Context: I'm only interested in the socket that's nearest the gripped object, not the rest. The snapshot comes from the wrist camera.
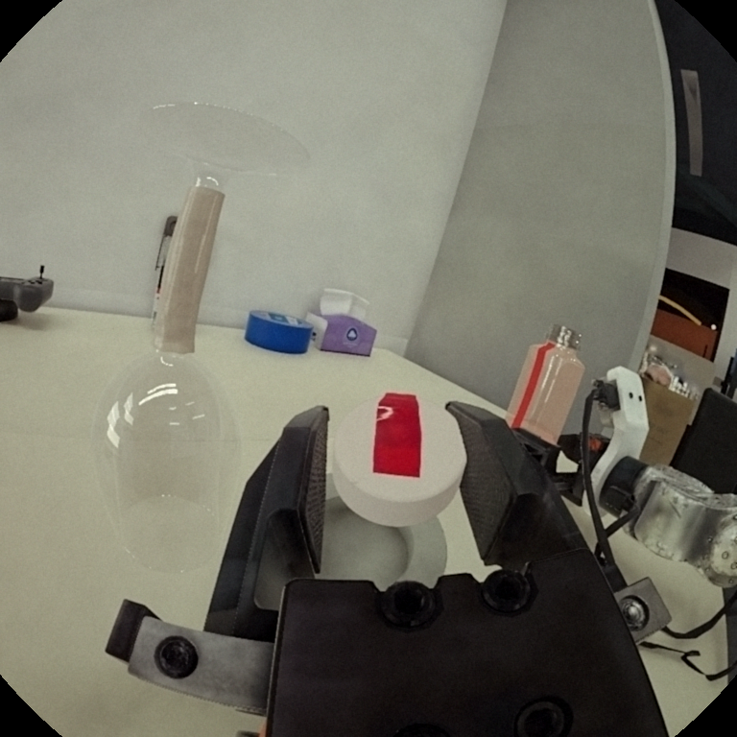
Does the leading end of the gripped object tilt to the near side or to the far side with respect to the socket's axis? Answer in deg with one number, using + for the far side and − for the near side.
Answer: 8

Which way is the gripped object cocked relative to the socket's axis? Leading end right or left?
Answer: Right

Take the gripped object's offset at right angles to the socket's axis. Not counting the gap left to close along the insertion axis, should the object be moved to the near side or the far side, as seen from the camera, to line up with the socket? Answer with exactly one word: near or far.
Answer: near

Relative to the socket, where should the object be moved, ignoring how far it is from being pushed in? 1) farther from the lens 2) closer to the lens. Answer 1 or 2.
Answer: 2

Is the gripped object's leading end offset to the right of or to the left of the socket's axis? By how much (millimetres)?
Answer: 8 mm right

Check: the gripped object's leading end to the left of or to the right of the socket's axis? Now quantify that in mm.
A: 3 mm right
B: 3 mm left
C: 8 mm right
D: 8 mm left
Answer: C

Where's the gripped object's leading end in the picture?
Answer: (397, 467)

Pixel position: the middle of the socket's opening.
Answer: (356, 540)

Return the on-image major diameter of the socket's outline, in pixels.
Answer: 117

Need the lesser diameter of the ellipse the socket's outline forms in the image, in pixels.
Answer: 99

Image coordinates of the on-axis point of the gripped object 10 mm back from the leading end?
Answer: (400, 449)

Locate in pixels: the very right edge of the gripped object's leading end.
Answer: (461, 476)

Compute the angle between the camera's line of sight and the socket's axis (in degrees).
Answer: 28

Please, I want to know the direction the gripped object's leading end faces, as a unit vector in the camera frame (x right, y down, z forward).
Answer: [-0.01, 0.76, 0.64]

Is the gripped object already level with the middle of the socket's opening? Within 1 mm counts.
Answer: No

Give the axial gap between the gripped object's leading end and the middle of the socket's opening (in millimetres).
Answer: 29

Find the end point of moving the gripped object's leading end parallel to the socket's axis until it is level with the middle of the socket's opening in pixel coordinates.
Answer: (384, 515)
